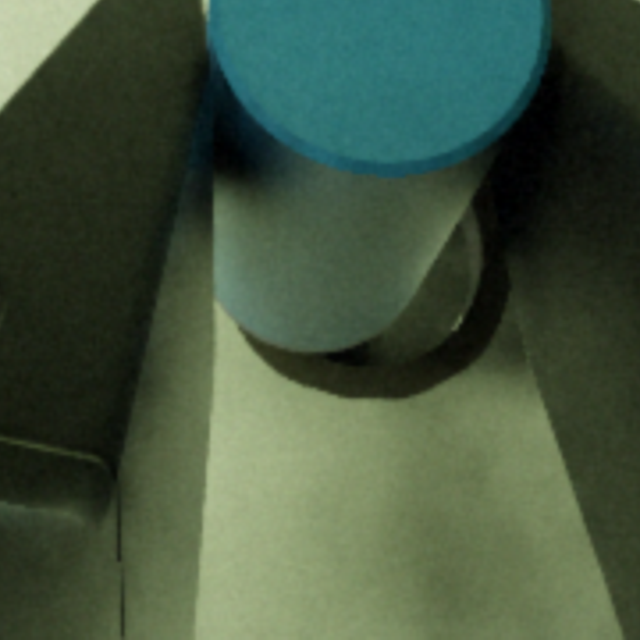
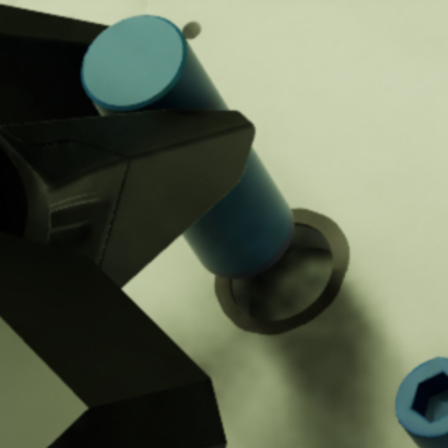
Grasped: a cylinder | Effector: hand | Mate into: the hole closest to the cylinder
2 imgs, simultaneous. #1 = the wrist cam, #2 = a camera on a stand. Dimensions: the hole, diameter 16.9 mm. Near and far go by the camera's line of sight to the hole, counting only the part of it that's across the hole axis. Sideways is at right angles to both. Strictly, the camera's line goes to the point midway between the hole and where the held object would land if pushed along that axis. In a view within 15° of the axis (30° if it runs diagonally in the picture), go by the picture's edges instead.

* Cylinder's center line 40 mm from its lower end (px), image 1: (361, 63)
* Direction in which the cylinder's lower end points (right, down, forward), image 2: [0.29, 0.46, 0.84]
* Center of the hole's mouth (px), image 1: (363, 246)
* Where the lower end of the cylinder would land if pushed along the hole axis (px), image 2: (263, 257)
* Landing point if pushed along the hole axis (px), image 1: (305, 251)
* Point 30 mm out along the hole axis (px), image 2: (203, 174)
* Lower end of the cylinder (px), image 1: (309, 236)
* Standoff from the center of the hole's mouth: 7 mm
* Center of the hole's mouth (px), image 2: (280, 271)
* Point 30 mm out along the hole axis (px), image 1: (398, 166)
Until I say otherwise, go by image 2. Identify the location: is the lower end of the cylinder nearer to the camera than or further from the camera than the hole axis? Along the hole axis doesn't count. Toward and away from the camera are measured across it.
Further
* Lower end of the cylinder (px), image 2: (245, 234)
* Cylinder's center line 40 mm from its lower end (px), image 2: (154, 94)
